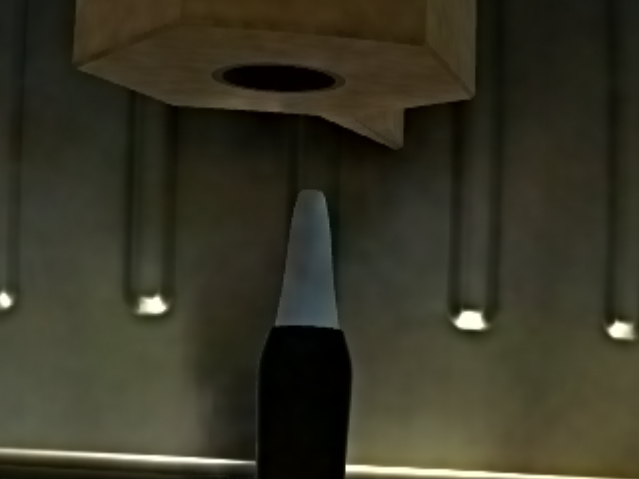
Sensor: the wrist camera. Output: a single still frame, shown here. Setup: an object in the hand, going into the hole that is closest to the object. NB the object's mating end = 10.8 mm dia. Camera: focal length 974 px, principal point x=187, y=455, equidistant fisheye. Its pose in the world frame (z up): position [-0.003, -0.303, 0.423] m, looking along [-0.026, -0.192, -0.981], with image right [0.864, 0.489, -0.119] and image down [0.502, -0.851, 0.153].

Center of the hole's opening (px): x=278, y=78
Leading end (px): x=311, y=192
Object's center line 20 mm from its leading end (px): x=305, y=364
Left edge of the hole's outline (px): x=221, y=76
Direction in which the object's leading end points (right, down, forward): [0.05, -1.00, -0.02]
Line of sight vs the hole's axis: 76.8°
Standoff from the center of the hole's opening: 15.2 mm
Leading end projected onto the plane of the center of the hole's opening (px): x=316, y=64
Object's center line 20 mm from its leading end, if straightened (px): x=302, y=364
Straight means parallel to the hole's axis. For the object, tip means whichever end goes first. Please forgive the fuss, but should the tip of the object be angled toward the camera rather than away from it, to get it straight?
Yes
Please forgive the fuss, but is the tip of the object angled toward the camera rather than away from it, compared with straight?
No
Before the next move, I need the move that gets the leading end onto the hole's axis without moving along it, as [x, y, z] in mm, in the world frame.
[-4.2, -2.1, -8.4]
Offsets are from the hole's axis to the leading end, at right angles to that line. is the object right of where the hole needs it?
yes
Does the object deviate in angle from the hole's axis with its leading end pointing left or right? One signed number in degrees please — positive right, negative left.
-0.9
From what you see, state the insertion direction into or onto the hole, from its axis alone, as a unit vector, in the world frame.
[-0.45, 0.89, 0.00]
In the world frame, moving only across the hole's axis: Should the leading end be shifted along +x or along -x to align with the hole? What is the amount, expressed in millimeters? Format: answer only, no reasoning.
4.2 mm -x
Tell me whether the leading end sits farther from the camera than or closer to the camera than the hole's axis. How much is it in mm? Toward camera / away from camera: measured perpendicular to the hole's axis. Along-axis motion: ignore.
8.4 mm closer
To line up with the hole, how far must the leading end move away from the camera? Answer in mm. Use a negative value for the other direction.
8.4
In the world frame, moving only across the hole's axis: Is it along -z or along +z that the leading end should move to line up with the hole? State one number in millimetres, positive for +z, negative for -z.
-8.4
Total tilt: 8.1°
